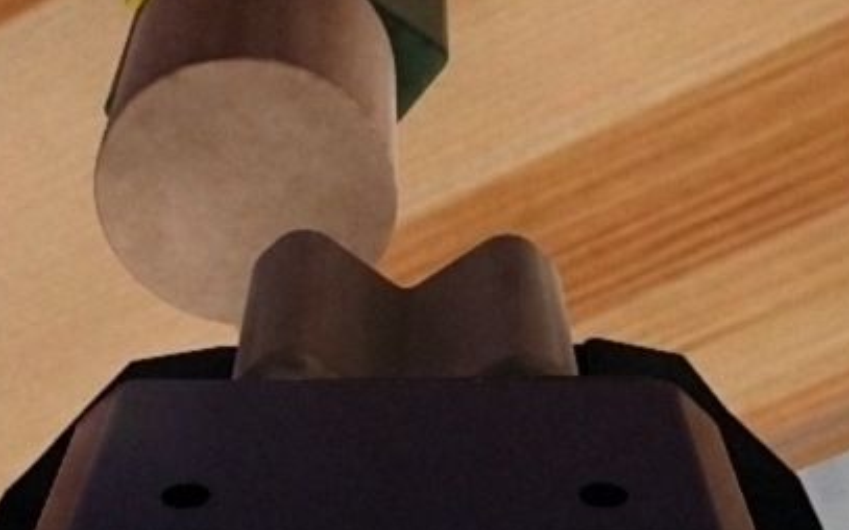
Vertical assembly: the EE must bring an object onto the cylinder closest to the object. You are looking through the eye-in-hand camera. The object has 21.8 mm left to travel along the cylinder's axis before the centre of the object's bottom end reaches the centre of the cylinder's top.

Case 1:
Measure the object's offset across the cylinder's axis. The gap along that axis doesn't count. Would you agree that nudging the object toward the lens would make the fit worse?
No
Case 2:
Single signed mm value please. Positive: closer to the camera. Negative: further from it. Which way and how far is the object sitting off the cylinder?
-3.8
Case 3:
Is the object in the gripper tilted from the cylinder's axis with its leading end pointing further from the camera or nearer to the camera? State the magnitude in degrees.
7° further
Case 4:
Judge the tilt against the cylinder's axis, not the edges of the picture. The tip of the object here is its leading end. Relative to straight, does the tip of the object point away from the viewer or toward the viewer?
away
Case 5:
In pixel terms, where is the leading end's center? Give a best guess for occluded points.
(403, 371)
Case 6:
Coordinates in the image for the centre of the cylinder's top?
(245, 198)
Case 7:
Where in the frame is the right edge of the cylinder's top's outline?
(399, 211)
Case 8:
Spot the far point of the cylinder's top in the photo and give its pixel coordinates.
(238, 329)
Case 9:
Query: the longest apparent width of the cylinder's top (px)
308
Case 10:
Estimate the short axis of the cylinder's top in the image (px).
268
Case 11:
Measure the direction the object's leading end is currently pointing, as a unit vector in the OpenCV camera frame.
[-0.02, -0.41, 0.91]
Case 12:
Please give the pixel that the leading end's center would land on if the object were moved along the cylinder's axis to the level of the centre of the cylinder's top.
(404, 247)
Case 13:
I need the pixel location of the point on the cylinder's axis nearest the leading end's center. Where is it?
(226, 319)
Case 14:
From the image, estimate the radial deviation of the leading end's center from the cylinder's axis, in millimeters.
15.6
